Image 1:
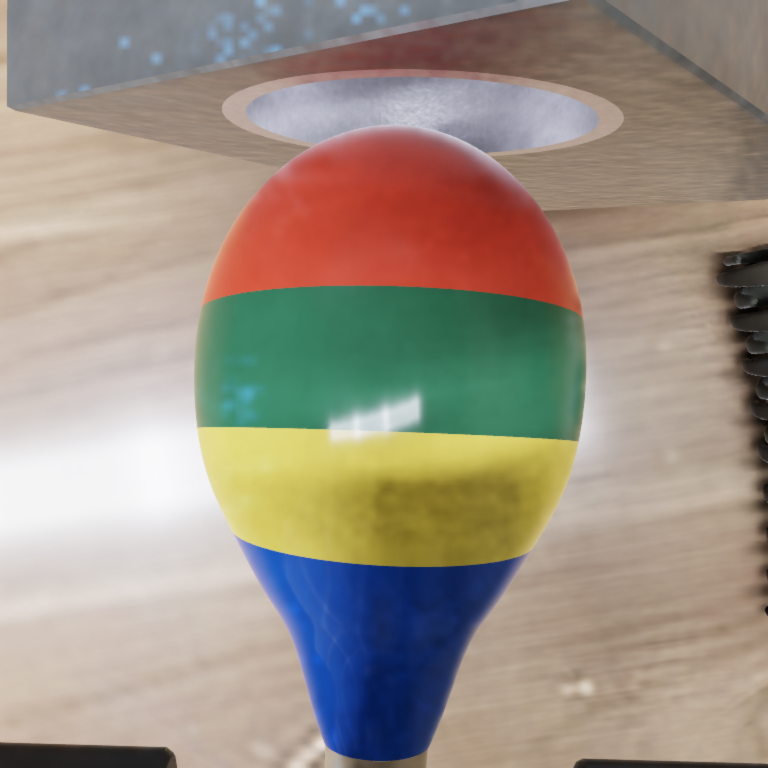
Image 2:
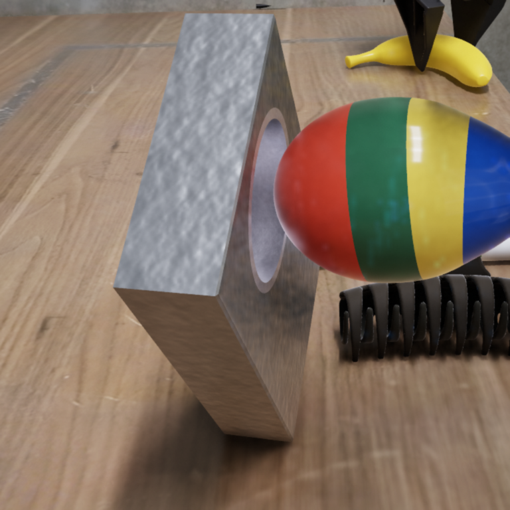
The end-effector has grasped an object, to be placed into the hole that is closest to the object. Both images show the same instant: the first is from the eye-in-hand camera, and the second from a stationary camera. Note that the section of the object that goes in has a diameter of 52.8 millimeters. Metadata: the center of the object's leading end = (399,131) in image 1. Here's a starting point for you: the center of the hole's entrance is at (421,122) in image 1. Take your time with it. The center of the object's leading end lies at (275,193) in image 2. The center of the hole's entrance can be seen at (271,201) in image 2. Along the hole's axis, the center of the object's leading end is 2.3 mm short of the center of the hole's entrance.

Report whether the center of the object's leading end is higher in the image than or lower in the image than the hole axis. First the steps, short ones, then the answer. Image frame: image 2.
Leading end at (275,193), hole at (271,201)
Gap along the axis ≈ 2.3 mm
Pushed straight in, it lands at (268,193)
Its miss has a component of 7.7 px up in the image
Scale that way ≈ 3.08 px/mm
Offset = 7.7 / 3.08 = 2.5 mm
=> higher

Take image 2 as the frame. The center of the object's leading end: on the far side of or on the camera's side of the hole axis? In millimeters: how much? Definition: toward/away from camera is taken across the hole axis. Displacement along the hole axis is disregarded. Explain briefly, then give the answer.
Image 2: leading end at (275,193), hole at (271,201)
Image 1: leading end at (399,131), hole at (421,122)
Let g be the gap along the axis, d the offset away from image 2's camera, and s the offset downward in image 2
s ≈ -2.5 mm
In image 2 it looks 1.2 mm out along the axis: 0.98 g + 0.22 d = 1.2
In image 1 it looks -3.3 mm across the axis (right is positive): 0.91 d - 0.42 s = -3.3
Solving: g = 2.3 mm, d = -4.8 mm
=> camera's side, 4.8 mm

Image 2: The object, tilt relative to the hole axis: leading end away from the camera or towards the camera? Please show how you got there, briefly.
If it were straight, the object would be seen about 78° from end-on
It's seen about 75° from end-on
Its rear end leans 78 - 75 = 3° towards the camera, so its leading end points away from the camera
=> away

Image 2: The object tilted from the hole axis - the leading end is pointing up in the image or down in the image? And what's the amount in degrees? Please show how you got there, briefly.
Leading end at (275,193)
50 mm back along its center line: (433,190)
If it were straight, that would be at (433,202)
The difference has a component of 12.6 px up in the image
At about 3.27 px/mm, that's 12.6 / 3.27 = 3.9 mm
Its rear end leans asin(3.9 / 50) = 4° that way, so its leading end points down in the image
=> down, 4°

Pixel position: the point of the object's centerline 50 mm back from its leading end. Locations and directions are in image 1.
(386,465)

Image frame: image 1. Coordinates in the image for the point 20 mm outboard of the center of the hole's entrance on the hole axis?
(416,253)

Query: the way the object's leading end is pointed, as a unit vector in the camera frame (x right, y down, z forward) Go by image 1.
[0.04, -1.00, 0.02]

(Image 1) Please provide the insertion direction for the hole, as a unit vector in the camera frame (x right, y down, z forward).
[0.03, -1.00, -0.07]

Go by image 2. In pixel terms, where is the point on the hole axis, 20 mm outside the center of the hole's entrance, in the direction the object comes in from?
(332,204)

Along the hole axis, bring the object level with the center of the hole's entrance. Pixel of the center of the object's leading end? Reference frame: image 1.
(399,116)
